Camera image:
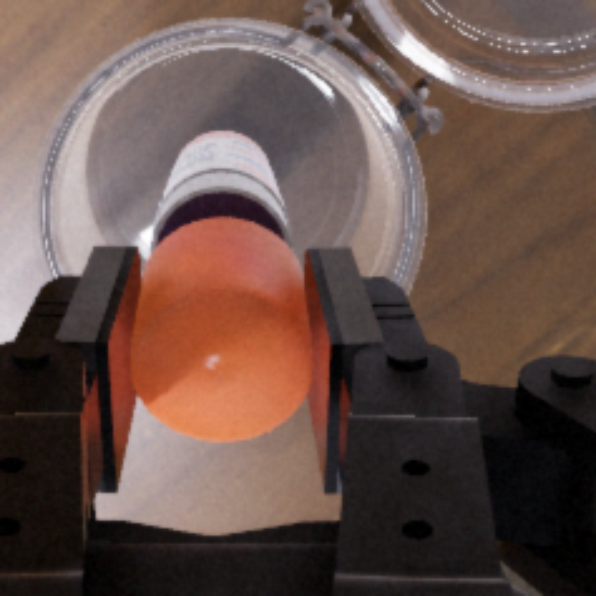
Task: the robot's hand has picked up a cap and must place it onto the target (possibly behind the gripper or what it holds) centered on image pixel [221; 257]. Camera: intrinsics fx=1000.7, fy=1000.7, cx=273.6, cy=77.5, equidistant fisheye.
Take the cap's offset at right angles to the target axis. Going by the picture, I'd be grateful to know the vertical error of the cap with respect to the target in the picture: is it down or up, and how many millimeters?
Down, 3.9 mm
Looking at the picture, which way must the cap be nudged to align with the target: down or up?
Up
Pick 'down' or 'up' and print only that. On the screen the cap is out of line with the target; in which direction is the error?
down
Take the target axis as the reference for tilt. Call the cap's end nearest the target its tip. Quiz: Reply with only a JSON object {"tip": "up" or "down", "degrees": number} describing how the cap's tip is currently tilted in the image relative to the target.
{"tip": "up", "degrees": 13}
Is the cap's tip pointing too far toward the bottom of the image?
No
